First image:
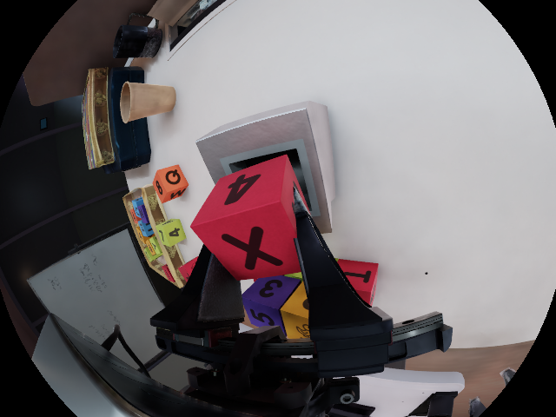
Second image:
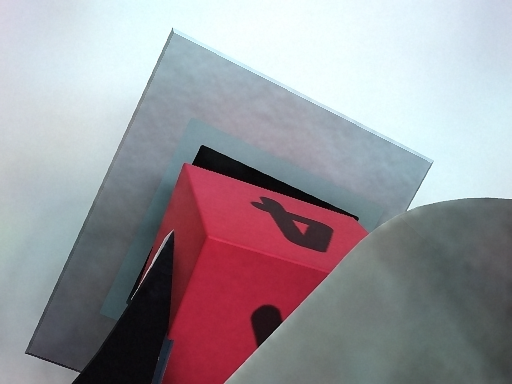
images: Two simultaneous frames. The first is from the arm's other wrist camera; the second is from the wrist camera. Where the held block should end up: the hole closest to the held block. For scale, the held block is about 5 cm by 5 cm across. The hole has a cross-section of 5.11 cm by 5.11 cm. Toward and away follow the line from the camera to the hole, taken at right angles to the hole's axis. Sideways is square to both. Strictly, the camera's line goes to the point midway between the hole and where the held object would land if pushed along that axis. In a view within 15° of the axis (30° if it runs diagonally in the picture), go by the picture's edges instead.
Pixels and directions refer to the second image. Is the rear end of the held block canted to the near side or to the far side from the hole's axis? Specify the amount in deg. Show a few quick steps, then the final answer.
If it were straight, the held block would be seen about 23° from end-on
It's seen about 27° from end-on
Its rear end leans 27 - 23 = 4° to the far side, so its leading end points to the near side
=> far side, 4°

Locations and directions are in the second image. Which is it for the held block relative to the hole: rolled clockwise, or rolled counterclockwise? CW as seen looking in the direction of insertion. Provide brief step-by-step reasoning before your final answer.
Across its leading end, its midline runs from (151, 248) to (319, 295)
Matched to the hole, that would run from (155, 240) to (315, 302)
So it's rolled about 5° counterclockwise
=> counterclockwise

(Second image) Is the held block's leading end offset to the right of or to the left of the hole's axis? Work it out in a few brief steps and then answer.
Leading end at (239, 273), hole at (243, 260)
Gap along the axis ≈ 9.4 mm
Pushed straight in, it lands at (235, 261)
Its miss has a component of 8.0 px left
Scale that way ≈ 3.45 px/mm
Offset = 8.0 / 3.45 = 2.3 mm
=> left

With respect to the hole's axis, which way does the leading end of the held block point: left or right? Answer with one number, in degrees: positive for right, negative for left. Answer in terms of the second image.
-2

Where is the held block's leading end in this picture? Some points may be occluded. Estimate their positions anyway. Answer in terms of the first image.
(266, 196)

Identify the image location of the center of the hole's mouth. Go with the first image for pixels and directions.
(271, 187)

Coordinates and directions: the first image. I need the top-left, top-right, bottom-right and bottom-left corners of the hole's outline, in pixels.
(228, 163), (296, 148), (312, 210), (252, 218)

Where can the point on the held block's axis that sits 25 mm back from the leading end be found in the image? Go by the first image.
(260, 219)

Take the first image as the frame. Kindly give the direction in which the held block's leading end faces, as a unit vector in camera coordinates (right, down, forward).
[0.09, -0.61, 0.79]

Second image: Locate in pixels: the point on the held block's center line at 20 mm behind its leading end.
(253, 308)

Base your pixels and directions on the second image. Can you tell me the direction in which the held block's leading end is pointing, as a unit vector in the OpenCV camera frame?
[-0.20, -0.30, 0.93]

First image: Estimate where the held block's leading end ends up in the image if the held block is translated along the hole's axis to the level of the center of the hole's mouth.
(269, 189)

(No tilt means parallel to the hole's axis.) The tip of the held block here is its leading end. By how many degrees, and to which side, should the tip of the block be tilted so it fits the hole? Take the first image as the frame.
5° to the right

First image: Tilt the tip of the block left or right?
Right

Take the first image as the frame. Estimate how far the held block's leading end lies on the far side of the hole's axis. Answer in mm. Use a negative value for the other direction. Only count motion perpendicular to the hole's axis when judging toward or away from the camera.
2.2
